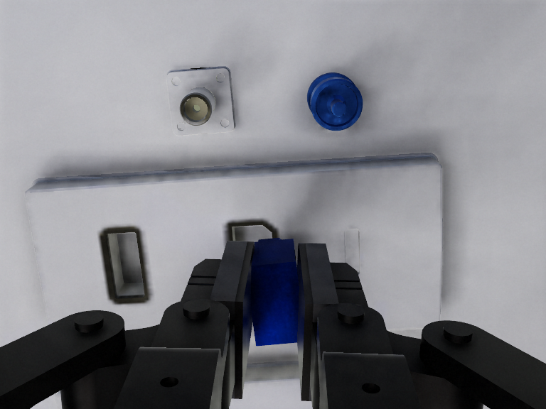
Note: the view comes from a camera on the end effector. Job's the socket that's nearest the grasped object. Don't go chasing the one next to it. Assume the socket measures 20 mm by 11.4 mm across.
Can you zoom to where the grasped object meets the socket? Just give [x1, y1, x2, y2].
[200, 180, 340, 320]
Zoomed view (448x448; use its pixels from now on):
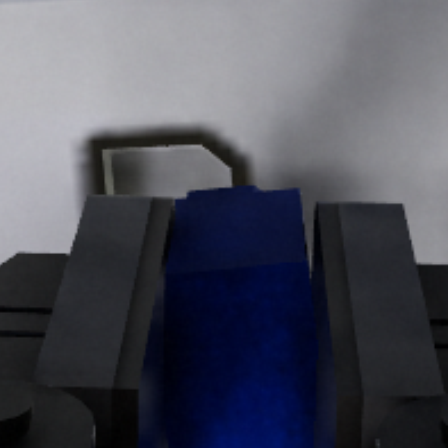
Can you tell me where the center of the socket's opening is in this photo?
(173, 250)
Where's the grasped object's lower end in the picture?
(242, 276)
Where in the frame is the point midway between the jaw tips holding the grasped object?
(241, 350)
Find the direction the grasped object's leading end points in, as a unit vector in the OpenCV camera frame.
[0.00, -0.27, 0.96]
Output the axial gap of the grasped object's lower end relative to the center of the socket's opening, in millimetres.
6.6 mm
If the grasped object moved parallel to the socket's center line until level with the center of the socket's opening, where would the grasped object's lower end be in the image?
(241, 248)
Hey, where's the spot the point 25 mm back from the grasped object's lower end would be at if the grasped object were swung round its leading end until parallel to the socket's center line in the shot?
(246, 403)
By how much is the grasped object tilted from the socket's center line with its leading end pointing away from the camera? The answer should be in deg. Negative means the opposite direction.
+1
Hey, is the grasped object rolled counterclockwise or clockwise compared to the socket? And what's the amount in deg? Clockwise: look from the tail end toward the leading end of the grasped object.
Counterclockwise, 3 degrees
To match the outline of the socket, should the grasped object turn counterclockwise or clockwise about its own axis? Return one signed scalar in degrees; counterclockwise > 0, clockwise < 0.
-3
